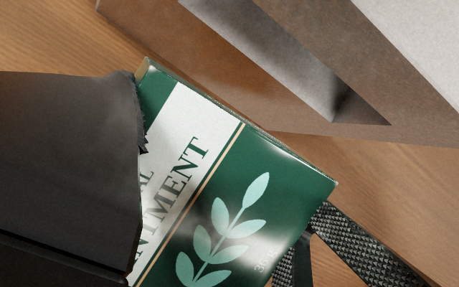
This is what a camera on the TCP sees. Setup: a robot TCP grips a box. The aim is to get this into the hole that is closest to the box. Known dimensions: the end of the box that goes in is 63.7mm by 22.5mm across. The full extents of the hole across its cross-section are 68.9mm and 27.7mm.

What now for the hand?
Swing the box's back end 4 deg right and 15 deg closer to the camera, pivoting on its leading end. Move the box 2.7 mm right. Then push it straight in.

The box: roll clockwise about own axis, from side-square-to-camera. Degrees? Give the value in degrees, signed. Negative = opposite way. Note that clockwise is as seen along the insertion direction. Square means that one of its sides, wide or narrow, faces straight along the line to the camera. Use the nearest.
24
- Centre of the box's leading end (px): [246, 119]
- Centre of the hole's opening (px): [286, 64]
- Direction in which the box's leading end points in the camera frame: [0.54, -0.83, -0.12]
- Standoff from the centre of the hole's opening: 20.3 mm
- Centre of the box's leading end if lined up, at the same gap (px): [254, 123]
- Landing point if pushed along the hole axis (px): [278, 60]
